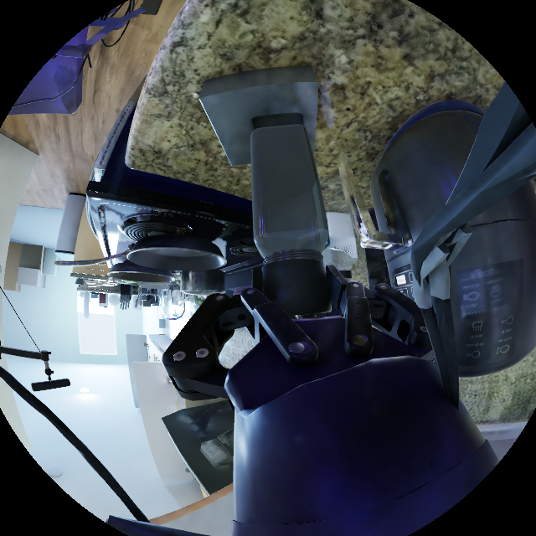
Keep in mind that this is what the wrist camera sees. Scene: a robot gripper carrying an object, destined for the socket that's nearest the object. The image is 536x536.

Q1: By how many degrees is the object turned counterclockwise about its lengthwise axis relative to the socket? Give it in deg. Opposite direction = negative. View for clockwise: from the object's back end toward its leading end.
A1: -1
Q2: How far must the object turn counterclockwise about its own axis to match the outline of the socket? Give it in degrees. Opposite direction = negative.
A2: 1
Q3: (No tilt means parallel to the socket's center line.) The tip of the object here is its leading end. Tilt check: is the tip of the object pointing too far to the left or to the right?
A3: left
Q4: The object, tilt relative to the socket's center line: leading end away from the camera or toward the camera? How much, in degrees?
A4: 2 degrees away
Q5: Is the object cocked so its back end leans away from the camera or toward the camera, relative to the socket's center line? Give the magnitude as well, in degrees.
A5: 2 degrees toward
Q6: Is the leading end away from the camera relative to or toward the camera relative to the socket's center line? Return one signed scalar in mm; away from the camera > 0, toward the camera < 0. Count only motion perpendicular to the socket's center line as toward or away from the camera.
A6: 0
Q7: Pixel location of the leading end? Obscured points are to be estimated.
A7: (280, 143)
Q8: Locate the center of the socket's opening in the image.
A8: (279, 133)
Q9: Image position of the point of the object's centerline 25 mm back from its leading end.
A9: (282, 159)
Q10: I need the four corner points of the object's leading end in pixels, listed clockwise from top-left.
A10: (250, 128), (306, 123), (304, 157), (258, 161)
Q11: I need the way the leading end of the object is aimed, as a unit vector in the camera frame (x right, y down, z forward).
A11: [-0.06, -0.98, 0.21]
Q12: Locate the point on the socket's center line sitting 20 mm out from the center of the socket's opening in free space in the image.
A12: (280, 145)
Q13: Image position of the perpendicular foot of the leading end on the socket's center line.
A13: (280, 143)
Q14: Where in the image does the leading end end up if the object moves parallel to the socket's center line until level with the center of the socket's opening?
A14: (279, 133)
